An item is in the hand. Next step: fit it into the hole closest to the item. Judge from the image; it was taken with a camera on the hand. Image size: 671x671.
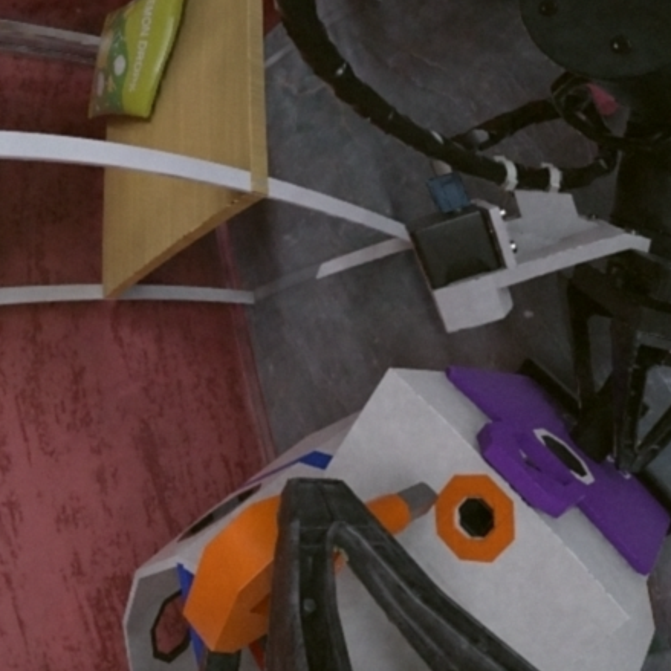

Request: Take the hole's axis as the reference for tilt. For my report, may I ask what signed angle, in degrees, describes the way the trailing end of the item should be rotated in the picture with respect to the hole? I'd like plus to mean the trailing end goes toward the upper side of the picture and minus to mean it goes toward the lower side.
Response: +5°

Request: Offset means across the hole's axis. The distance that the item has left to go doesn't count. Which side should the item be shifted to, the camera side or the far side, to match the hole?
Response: The camera side, 4.3 mm.

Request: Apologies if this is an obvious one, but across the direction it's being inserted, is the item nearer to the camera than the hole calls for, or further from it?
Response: further

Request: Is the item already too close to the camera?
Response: No

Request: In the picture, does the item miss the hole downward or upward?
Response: It misses upward in the picture.

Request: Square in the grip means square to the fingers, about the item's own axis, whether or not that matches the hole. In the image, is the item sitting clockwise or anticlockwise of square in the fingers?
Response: anticlockwise
